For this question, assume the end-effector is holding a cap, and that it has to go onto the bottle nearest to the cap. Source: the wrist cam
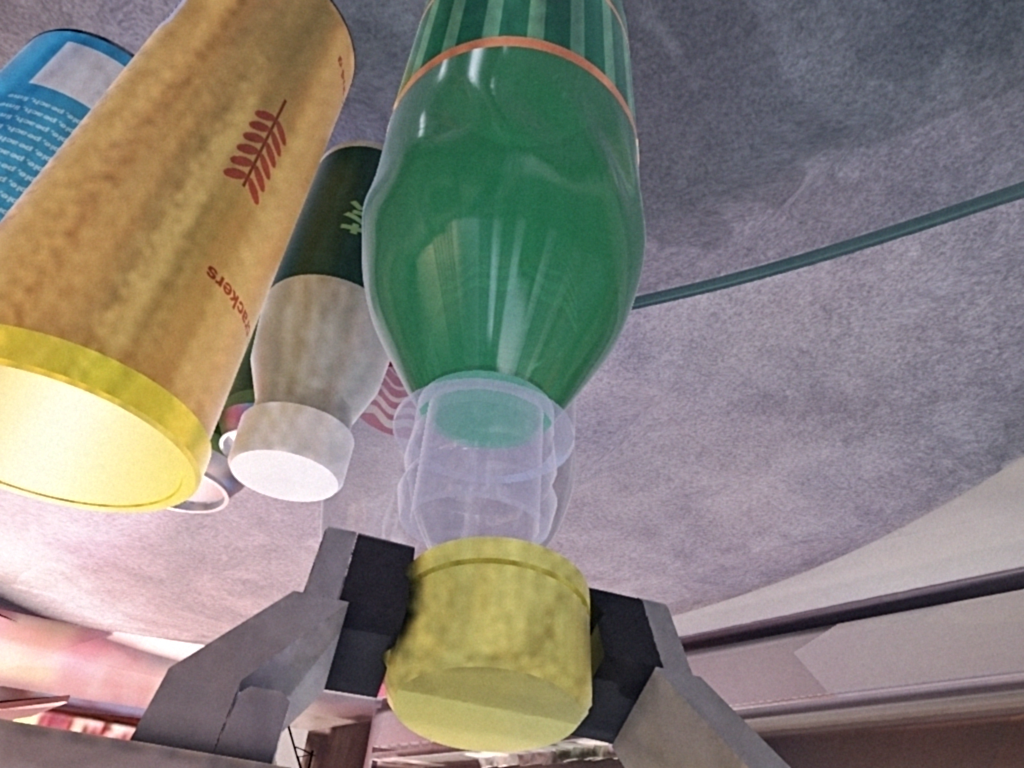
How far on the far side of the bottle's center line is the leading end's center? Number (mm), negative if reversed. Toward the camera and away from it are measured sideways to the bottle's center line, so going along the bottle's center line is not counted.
6
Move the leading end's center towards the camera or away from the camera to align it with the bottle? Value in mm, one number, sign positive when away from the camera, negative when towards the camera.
-6
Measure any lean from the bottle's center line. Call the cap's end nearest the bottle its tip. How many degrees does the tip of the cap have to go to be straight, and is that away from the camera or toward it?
14°, toward the camera
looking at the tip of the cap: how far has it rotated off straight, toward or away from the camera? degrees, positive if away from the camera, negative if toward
+14°
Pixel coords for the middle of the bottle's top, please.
(474, 526)
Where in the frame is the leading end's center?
(495, 594)
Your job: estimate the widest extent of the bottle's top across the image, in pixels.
151 px
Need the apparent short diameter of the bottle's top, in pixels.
64 px
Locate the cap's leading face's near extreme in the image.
(502, 537)
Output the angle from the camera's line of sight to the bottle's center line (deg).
66°
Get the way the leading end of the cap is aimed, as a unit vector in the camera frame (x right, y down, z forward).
[0.05, -0.64, 0.77]
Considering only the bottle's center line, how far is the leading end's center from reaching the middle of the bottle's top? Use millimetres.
9 mm
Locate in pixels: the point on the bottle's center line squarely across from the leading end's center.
(469, 578)
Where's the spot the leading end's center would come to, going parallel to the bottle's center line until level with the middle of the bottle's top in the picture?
(499, 543)
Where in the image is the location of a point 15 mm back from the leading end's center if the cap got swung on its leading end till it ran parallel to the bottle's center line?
(488, 691)
